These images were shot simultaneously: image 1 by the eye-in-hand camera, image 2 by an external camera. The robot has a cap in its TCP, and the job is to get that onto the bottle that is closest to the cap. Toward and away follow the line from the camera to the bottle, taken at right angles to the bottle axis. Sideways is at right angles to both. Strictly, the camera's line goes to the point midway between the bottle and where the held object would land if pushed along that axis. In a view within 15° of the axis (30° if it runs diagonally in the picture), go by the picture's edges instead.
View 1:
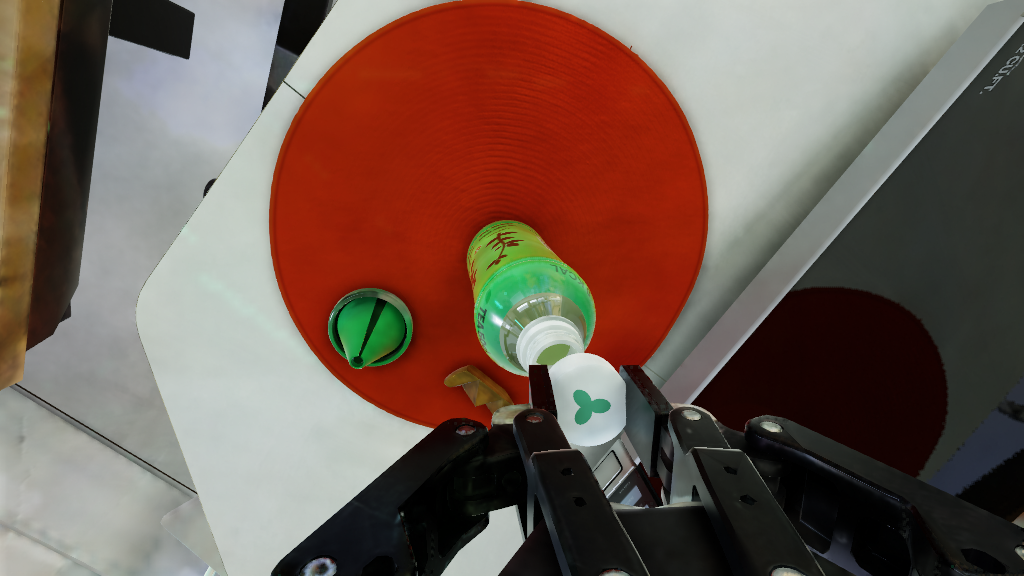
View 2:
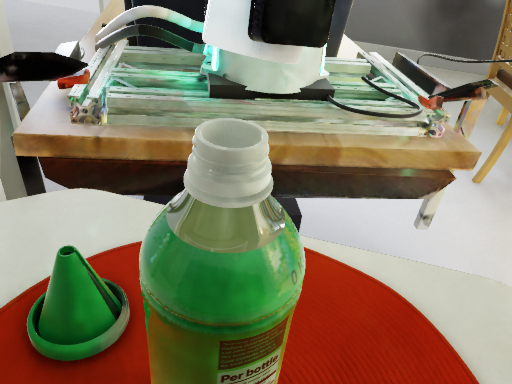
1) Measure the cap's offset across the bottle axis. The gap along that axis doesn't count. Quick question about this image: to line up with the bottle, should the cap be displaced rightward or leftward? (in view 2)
It should be displaced leftward.
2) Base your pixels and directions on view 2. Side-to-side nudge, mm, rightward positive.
-4.2 mm
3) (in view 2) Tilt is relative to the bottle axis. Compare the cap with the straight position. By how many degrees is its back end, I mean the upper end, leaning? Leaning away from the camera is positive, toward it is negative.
+11°
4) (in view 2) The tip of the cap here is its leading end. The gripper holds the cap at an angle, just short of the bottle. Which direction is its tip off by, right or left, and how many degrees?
Left, 7 degrees
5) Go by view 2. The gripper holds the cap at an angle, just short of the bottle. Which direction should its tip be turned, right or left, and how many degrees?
Right, 7 degrees
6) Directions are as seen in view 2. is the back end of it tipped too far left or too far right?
right
